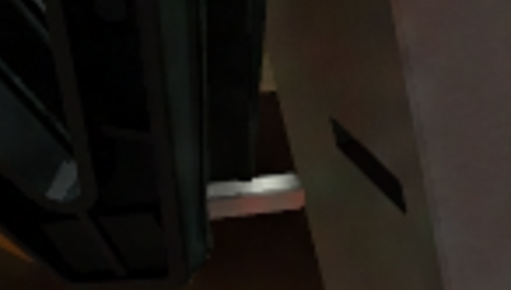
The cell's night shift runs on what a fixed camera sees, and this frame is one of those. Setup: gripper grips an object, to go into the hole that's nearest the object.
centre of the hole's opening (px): [366, 162]
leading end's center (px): [301, 190]
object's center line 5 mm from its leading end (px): [249, 196]
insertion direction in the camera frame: [0.94, -0.35, -0.03]
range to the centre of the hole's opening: 11.6 cm
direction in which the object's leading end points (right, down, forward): [0.99, -0.11, 0.03]
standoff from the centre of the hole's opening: 6.8 mm
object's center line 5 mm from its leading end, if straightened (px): [251, 208]
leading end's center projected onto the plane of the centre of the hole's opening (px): [367, 165]
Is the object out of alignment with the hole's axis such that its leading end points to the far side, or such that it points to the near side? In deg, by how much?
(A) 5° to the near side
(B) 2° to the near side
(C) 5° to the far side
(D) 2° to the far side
C
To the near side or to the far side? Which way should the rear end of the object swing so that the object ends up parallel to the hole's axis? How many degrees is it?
far side, 5°
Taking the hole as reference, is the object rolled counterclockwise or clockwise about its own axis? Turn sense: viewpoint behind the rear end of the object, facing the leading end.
clockwise
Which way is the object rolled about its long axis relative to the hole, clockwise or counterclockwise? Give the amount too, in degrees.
clockwise, 11°
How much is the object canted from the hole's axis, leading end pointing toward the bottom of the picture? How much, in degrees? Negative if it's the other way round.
13
